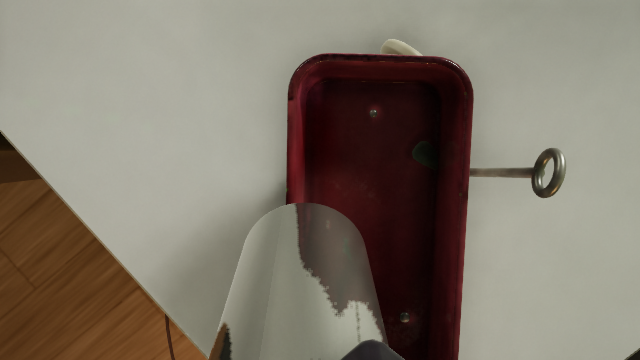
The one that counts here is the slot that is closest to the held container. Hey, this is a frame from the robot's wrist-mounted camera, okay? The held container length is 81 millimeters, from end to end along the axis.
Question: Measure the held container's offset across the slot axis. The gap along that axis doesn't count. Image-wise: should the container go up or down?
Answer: Up
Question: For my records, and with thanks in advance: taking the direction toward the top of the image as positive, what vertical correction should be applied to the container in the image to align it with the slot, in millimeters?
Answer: +2 mm
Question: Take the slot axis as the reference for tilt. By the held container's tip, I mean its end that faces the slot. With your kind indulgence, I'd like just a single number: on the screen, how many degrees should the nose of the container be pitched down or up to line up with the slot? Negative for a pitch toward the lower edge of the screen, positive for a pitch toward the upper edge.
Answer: -14°
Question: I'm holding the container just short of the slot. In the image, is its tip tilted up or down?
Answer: Up
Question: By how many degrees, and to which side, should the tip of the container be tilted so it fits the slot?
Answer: 2° to the right
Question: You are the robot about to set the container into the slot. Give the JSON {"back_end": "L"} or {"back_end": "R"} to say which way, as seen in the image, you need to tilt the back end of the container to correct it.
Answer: {"back_end": "L"}
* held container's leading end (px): (304, 258)
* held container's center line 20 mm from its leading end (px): (303, 306)
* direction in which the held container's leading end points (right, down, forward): [-0.02, -0.34, 0.94]
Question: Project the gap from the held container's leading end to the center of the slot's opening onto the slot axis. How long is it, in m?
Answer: Can't tell exactly from nearly end-on: probably 0.006 to 0.019 m. A look from the side would settle it.
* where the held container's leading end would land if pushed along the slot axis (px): (306, 249)
